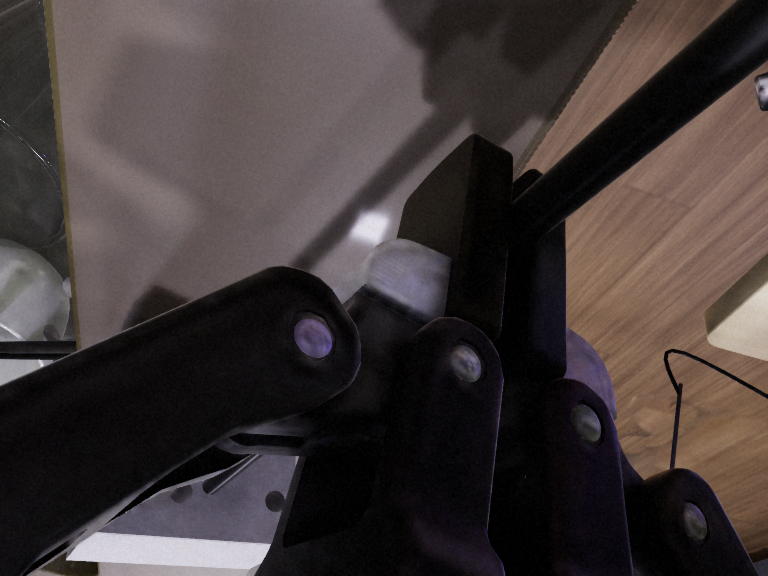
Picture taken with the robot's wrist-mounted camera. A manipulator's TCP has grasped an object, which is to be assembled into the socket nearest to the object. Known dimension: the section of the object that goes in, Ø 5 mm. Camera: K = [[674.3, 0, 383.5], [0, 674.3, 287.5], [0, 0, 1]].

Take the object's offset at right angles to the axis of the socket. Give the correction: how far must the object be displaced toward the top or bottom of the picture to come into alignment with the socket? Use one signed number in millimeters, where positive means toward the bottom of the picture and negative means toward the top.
+0.9 mm
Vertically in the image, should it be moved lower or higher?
Lower
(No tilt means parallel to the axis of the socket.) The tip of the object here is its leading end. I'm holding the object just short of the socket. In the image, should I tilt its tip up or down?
Up
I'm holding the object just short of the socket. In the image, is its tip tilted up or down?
Down
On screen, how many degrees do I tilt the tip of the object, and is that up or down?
3.9°, up
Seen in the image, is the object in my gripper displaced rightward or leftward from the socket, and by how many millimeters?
Rightward, 5.9 mm
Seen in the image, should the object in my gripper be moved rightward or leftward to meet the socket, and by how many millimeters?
Leftward, 5.9 mm
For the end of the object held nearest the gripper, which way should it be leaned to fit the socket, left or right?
left
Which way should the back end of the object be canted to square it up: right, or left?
It should be canted left.
